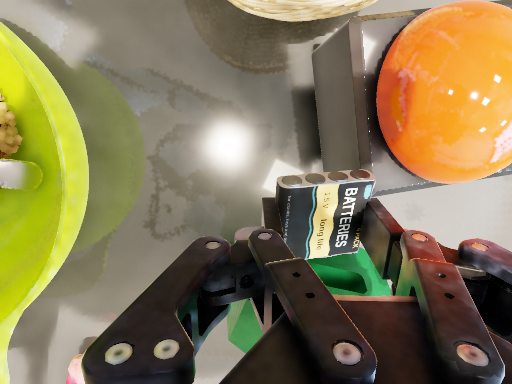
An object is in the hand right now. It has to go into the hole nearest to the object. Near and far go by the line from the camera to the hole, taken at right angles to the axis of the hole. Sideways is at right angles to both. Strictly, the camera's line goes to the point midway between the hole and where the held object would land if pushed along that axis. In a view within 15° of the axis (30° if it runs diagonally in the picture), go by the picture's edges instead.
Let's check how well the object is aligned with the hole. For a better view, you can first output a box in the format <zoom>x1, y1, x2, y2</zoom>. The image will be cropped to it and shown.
<zoom>180, 140, 410, 370</zoom>
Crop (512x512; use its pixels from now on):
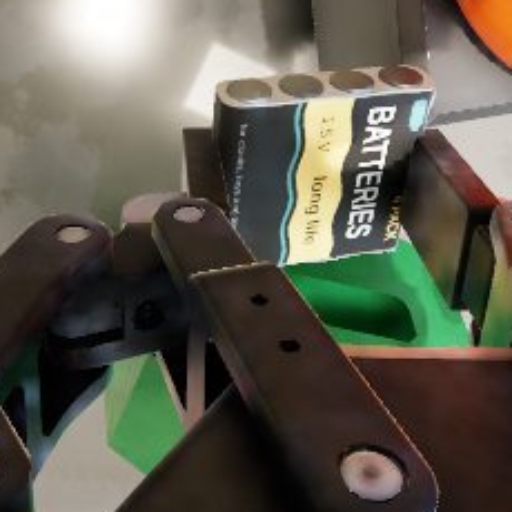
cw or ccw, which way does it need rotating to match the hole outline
cw
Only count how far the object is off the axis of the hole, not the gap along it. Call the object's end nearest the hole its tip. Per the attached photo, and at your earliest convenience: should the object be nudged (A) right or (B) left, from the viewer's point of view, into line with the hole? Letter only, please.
A
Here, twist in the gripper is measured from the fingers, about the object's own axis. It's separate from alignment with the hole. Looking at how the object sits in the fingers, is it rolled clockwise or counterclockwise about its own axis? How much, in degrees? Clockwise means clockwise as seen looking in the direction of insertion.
13° counterclockwise
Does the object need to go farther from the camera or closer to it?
Closer to the camera, by 3.8 mm.
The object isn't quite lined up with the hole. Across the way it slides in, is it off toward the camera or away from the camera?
away
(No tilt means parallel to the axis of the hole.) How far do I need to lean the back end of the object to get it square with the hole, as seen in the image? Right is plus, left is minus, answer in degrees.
16°
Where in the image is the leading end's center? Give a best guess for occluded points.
(302, 248)
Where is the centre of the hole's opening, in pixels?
(317, 300)
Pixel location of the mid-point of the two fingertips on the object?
(311, 158)
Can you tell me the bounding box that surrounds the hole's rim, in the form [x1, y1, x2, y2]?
[218, 256, 419, 344]
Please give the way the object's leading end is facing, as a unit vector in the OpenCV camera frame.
[-0.03, 0.86, 0.51]
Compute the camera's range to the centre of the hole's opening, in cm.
18.0 cm
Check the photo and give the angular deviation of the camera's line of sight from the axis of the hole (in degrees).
48
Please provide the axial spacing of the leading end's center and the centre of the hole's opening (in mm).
7.3
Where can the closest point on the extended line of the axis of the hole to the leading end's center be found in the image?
(330, 279)
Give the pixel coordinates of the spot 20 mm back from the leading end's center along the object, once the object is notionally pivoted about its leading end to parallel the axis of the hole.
(338, 185)
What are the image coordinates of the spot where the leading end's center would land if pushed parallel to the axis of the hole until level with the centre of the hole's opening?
(290, 269)
